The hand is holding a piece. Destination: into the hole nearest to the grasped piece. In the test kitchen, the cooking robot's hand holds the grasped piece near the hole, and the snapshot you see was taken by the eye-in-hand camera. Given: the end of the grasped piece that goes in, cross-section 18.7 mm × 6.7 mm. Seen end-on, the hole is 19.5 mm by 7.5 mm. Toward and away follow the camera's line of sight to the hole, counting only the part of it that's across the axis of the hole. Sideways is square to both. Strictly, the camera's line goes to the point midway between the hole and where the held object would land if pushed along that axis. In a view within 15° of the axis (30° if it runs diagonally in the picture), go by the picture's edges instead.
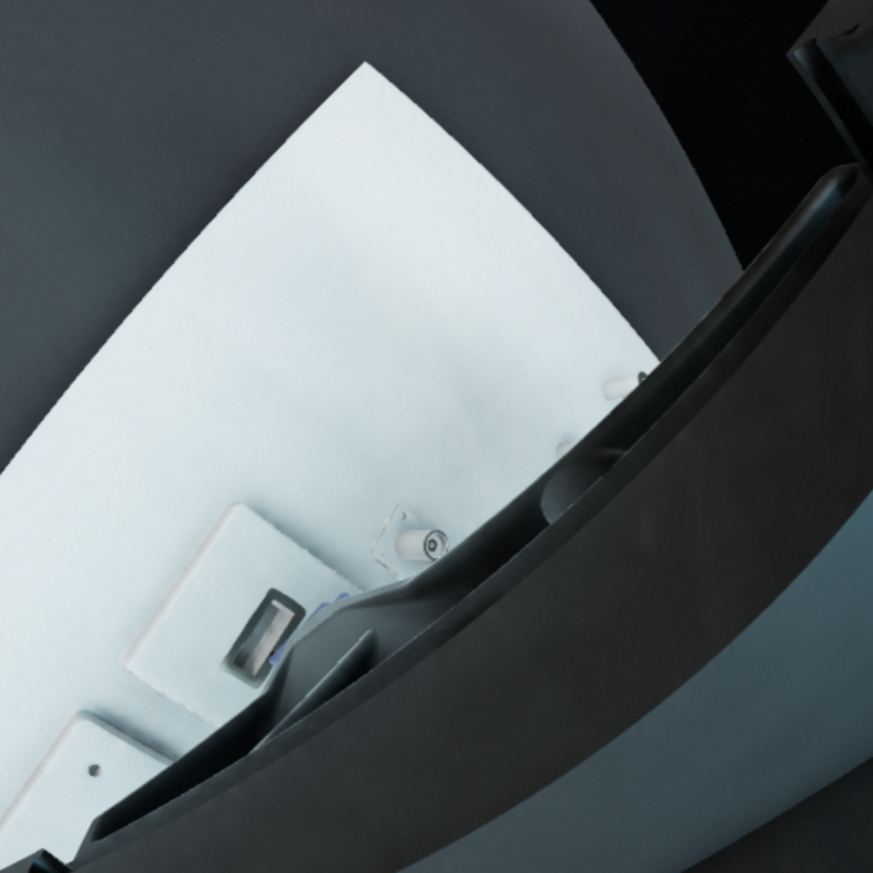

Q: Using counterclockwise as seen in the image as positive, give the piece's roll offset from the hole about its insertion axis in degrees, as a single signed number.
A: -14
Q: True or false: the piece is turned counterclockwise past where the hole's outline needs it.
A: False
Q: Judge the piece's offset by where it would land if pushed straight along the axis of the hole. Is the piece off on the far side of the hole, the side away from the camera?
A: Yes
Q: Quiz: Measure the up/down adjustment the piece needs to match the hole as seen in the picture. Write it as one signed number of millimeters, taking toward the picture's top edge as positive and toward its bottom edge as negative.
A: -3.0 mm
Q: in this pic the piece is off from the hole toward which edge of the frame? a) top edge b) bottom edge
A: a
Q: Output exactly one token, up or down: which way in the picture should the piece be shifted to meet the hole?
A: down
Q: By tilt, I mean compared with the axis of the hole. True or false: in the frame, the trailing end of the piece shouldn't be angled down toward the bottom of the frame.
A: False
